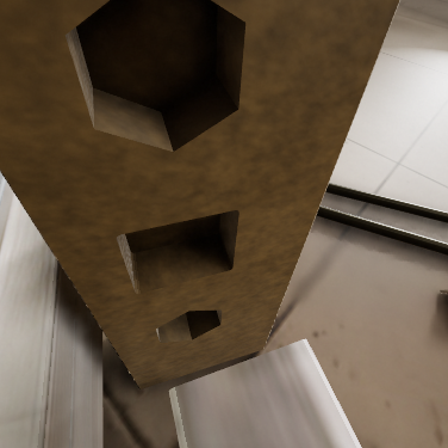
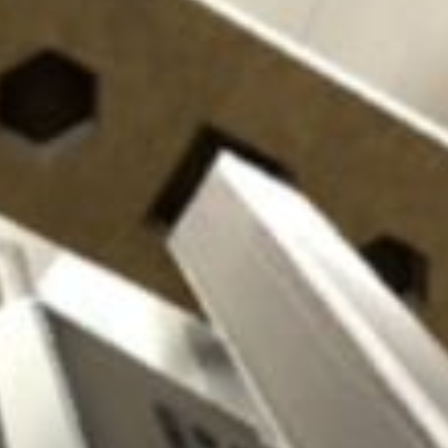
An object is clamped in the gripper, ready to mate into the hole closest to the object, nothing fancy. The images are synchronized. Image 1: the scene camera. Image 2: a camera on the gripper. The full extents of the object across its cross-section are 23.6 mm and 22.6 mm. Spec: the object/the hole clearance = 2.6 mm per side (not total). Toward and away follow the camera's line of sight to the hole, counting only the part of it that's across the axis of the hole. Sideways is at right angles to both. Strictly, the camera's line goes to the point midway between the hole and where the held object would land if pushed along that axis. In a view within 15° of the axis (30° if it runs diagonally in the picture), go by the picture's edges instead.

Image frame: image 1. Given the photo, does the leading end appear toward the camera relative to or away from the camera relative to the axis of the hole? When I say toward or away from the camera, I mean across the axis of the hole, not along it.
toward

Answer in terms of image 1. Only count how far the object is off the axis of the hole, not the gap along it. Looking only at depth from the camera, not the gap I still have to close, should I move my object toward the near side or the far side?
Toward the far side.

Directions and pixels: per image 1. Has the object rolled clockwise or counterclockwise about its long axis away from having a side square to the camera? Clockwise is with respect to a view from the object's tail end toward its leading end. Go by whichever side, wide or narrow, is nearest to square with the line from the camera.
clockwise

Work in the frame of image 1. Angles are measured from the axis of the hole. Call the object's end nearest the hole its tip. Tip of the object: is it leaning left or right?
Left.

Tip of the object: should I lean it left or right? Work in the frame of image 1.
Right.

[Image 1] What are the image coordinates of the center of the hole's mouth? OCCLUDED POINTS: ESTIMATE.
[183, 255]

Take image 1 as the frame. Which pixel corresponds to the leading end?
[236, 381]

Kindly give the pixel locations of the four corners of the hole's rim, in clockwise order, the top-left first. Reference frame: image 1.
[115, 235], [239, 209], [232, 269], [136, 294]

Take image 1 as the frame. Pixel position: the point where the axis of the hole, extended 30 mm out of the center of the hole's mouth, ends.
[216, 382]

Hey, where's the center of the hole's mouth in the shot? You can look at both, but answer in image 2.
[220, 198]

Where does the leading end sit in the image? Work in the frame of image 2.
[237, 220]

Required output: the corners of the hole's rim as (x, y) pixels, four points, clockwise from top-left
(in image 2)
[203, 120], [299, 173], [237, 276], [139, 224]

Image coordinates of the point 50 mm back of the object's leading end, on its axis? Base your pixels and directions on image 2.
[292, 296]

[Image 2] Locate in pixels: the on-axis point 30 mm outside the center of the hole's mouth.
[245, 240]

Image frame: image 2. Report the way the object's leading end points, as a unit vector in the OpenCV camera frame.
[-0.27, -0.09, 0.96]

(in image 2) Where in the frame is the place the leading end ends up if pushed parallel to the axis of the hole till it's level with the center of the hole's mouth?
[210, 178]

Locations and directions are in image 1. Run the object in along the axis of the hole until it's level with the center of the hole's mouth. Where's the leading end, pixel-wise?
[195, 241]

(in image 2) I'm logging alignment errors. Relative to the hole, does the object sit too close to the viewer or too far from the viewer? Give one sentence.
It sits too close to the viewer.
